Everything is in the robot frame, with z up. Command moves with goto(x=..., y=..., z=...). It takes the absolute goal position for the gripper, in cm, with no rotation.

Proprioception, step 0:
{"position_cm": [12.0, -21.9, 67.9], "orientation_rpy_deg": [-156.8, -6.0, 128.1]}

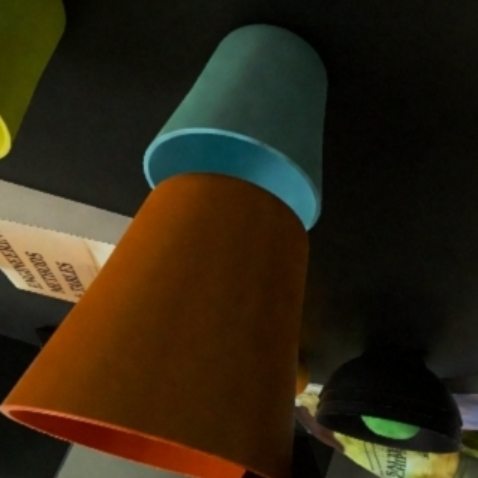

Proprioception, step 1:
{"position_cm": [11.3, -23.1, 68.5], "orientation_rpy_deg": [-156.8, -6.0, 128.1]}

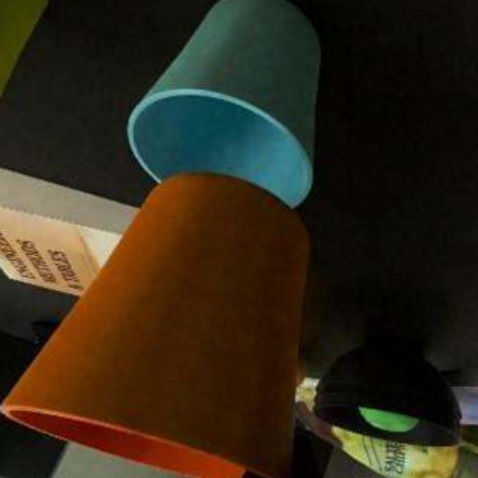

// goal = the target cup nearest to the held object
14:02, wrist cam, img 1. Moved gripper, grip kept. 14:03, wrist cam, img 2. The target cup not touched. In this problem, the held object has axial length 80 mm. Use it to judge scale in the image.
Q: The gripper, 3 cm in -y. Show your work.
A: Now at [11.3, -23.1, 68.5]
Move by [0.0, -3.0, 0.0]
x: 11.3 + 0.0 = 11.3
y: -23.1 - 3.0 = -26.1
z: 68.5 + 0.0 = 68.5
Final answer: goto(x=11.3, y=-26.1, z=68.5)

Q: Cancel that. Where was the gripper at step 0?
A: [12.0, -21.9, 67.9]

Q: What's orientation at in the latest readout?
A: [-156.8, -6.0, 128.1]
